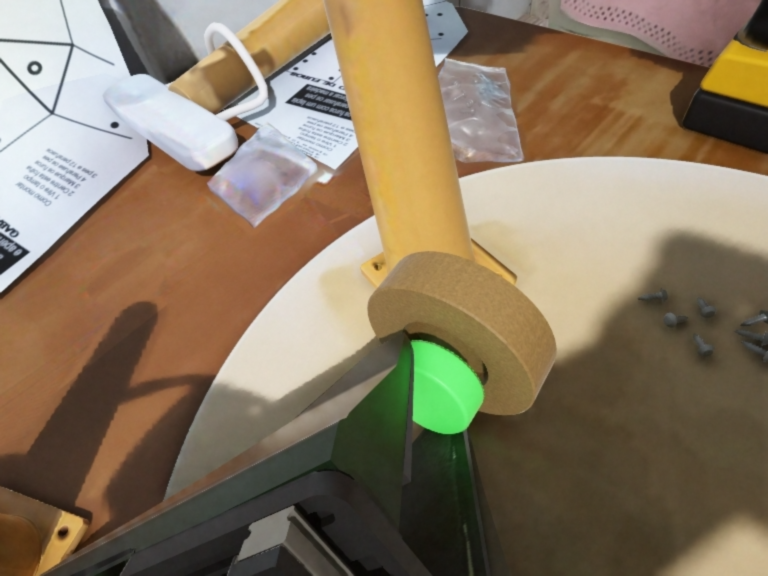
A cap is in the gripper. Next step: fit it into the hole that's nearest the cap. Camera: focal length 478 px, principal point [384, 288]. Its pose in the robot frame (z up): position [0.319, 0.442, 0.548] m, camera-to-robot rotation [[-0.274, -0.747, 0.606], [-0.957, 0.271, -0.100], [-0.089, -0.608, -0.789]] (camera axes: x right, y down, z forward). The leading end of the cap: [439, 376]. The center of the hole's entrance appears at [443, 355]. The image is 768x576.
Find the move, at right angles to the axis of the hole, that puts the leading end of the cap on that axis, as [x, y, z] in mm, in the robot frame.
[2.3, 1.9, -0.9]
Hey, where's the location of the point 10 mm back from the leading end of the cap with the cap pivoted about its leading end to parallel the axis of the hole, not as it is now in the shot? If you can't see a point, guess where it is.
[424, 399]
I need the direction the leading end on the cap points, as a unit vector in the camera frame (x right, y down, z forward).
[0.55, -0.61, 0.58]
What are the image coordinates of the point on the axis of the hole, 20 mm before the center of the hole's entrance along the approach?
[414, 401]
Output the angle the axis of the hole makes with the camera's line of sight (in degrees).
64°
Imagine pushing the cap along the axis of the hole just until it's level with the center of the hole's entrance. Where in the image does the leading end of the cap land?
[451, 358]
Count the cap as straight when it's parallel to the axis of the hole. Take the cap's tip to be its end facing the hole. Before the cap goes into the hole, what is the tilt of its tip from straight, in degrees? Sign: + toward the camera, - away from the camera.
-8°
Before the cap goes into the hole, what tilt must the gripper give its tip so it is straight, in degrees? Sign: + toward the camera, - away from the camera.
+8°
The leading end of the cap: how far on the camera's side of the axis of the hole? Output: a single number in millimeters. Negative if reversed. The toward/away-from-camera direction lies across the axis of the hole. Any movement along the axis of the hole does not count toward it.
+1.7
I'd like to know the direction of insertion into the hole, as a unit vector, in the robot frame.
[0.64, -0.76, 0.00]
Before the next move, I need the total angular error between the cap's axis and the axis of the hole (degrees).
8°
